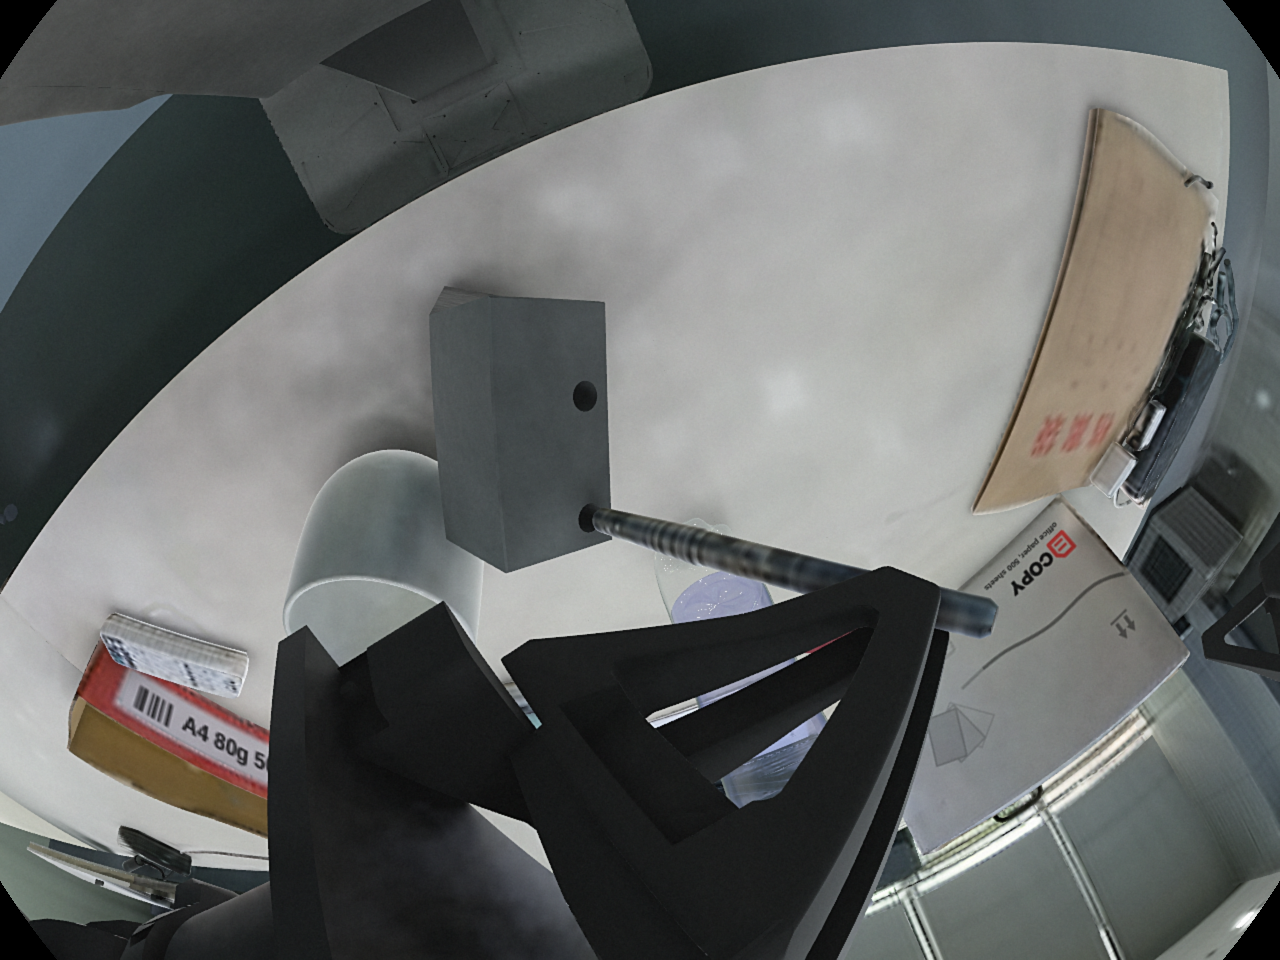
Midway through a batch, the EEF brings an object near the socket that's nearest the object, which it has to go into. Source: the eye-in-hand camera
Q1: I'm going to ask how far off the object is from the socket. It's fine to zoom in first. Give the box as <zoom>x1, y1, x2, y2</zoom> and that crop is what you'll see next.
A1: <zoom>570, 440, 700, 570</zoom>
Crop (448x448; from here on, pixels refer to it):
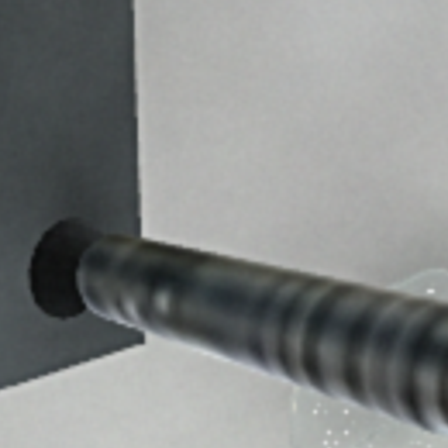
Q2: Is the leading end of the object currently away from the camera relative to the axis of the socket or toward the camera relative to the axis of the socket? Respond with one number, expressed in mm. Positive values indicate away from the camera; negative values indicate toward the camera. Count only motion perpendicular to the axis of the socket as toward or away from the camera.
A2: 0
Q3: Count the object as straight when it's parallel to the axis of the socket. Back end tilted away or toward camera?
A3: toward
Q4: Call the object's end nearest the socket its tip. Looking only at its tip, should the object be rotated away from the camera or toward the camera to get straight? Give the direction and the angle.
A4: Toward the camera, 4.8°
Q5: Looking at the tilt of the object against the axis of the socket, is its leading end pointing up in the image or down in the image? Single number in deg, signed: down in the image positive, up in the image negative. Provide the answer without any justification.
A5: 0.7
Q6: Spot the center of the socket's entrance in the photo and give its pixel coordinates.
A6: [69, 268]
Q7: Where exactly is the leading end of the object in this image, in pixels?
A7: [104, 272]
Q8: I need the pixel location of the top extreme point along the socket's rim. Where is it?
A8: [84, 218]
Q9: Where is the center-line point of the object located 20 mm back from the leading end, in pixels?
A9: [233, 308]
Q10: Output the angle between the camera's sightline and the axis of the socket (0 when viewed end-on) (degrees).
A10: 41.6
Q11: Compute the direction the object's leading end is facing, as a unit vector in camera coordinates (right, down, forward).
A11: [-0.65, -0.11, 0.75]
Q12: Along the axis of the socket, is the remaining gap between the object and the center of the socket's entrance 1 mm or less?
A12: no
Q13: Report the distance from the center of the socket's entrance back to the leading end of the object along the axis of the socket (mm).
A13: 5
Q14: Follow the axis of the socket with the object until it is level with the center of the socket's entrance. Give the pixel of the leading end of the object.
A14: [71, 262]
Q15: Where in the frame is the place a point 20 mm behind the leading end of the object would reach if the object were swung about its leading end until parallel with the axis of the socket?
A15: [245, 315]
